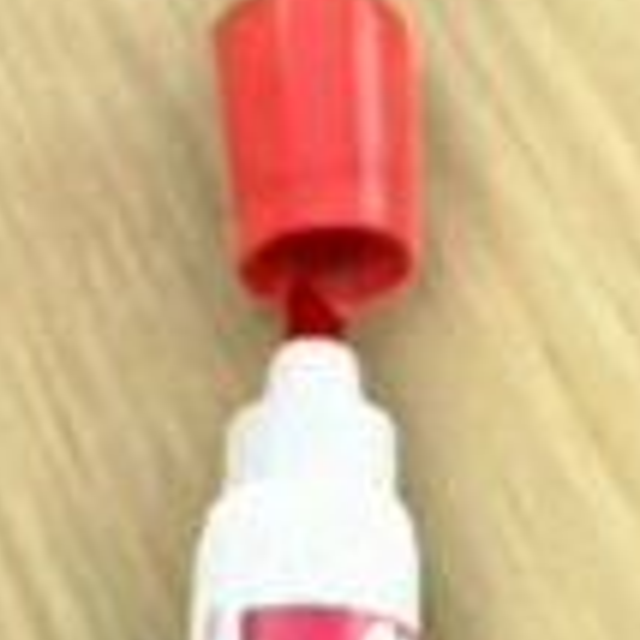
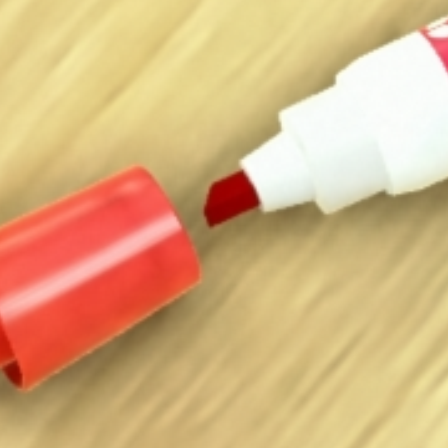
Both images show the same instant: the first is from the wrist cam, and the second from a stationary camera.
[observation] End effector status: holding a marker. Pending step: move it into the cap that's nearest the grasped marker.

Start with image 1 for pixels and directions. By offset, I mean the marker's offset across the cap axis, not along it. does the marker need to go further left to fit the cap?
no

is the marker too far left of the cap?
yes

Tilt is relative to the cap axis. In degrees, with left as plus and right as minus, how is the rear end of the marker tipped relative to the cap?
+5°

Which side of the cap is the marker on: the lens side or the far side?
the lens side

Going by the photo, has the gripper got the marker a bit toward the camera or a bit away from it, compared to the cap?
A bit toward the camera, 2 mm.
